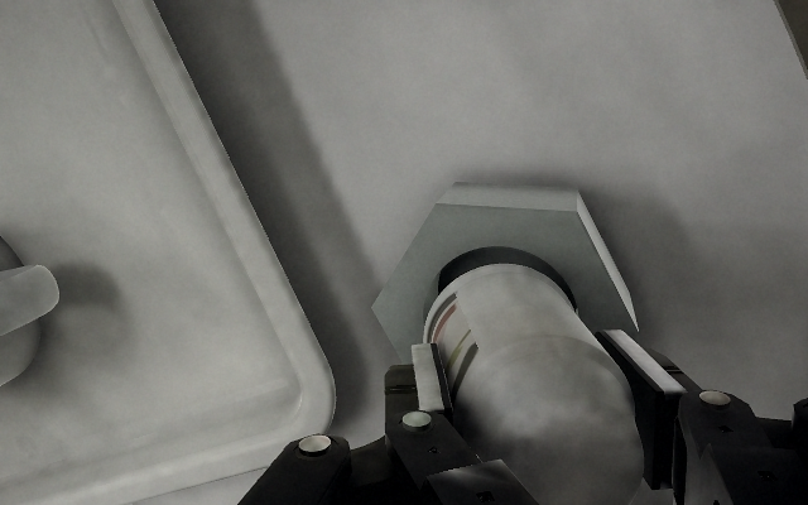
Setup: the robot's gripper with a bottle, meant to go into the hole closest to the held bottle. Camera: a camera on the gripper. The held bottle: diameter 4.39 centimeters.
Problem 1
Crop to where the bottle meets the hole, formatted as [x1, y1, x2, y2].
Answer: [260, 140, 620, 500]
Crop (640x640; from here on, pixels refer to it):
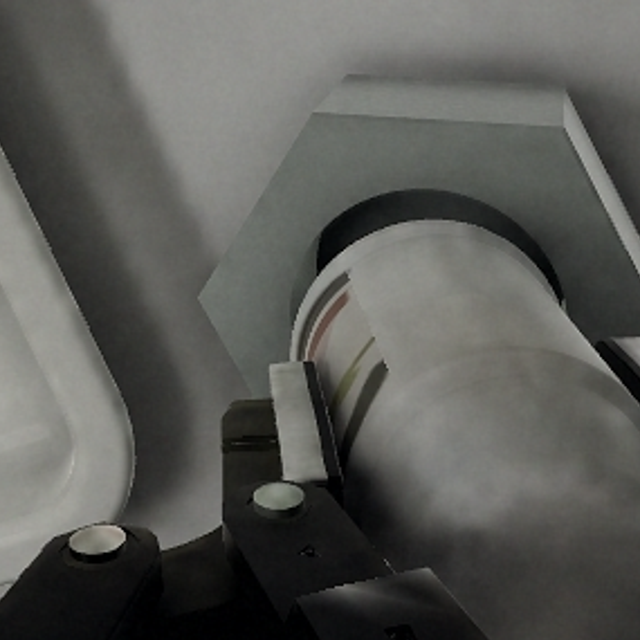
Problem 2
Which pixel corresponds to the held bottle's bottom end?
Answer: (426, 349)
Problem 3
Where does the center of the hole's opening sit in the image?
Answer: (424, 321)
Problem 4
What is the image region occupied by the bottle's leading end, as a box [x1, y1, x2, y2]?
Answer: [289, 217, 561, 474]
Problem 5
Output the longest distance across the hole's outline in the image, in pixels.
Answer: 279
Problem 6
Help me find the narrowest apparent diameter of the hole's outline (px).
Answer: 253
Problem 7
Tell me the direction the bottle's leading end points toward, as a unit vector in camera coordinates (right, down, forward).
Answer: [-0.04, -0.24, 0.97]
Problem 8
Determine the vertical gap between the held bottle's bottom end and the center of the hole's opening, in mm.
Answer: 8
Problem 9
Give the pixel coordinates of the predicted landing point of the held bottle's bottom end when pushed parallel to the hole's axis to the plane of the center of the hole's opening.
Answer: (430, 331)
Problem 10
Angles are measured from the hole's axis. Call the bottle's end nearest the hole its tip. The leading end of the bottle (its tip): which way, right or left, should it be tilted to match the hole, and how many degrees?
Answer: Right, 15°
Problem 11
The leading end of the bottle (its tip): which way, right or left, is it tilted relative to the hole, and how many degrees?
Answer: Left, 15°
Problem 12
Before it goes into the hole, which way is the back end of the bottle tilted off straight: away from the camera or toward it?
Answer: The back end is tilted 6° toward the camera.
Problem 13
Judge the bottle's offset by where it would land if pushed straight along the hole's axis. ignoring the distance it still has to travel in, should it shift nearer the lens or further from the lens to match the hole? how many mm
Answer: nearer the lens, 2 mm
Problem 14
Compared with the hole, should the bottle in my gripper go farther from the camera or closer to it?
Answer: It should go closer to the camera.
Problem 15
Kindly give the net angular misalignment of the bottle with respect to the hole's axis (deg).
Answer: 17
